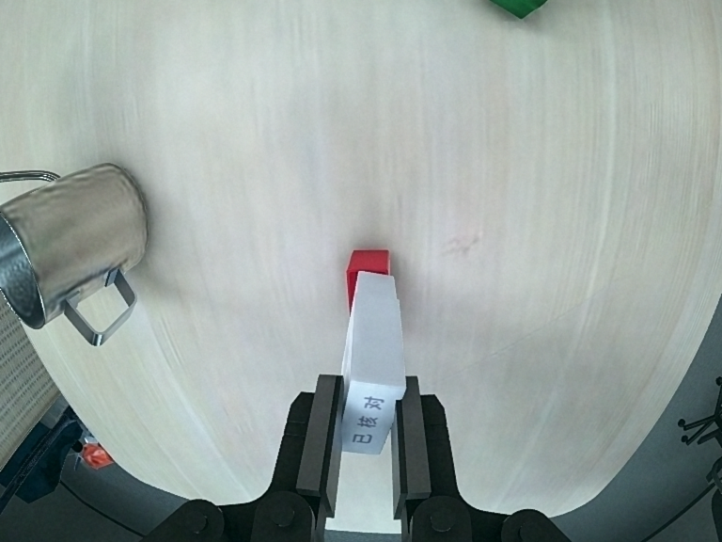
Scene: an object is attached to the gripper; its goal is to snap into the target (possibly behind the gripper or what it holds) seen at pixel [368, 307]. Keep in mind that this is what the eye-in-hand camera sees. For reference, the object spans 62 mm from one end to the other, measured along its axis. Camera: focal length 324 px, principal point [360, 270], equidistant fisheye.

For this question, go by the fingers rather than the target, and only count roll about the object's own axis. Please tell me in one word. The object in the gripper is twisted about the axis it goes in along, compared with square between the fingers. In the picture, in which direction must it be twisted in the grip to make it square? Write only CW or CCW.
CCW
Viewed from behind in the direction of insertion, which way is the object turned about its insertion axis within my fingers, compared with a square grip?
Clockwise
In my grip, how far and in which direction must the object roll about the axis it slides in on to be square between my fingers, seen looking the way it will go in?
10.1° counterclockwise
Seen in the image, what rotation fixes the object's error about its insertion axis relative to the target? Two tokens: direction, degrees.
anticlockwise 12.4
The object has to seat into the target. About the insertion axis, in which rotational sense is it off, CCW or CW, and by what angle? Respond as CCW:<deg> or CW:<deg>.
CW:12.4
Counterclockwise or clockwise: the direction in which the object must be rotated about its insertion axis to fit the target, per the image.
counterclockwise
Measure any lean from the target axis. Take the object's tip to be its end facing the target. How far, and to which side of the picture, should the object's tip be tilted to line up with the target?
3.7° to the right
